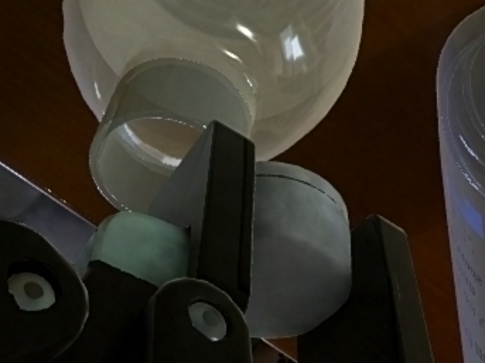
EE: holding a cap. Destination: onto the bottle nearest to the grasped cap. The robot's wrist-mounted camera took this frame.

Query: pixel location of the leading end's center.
[267, 222]
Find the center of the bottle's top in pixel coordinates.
[163, 174]
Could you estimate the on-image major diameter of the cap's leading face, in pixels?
160
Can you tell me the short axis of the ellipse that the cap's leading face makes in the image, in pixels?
115
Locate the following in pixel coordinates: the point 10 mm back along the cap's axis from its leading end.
[265, 265]
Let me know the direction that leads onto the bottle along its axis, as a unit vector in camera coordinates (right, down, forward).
[0.16, -0.71, 0.68]
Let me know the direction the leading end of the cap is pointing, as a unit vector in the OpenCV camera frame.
[0.09, -0.72, 0.69]
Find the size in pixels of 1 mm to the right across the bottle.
6.0
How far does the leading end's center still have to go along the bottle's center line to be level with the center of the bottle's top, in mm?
3.2 mm
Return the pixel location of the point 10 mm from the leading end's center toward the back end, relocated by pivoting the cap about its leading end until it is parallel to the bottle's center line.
[260, 265]
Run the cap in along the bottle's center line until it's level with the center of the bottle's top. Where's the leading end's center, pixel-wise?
[269, 209]
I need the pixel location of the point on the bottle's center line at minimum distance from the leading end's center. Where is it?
[160, 187]
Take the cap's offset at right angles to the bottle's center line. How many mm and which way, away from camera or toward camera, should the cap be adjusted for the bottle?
2.2 mm toward the camera.
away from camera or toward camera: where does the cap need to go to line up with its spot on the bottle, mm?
toward camera, 2.2 mm
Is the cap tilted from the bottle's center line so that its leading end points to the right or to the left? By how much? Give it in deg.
4° left
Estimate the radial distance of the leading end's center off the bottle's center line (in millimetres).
18.8
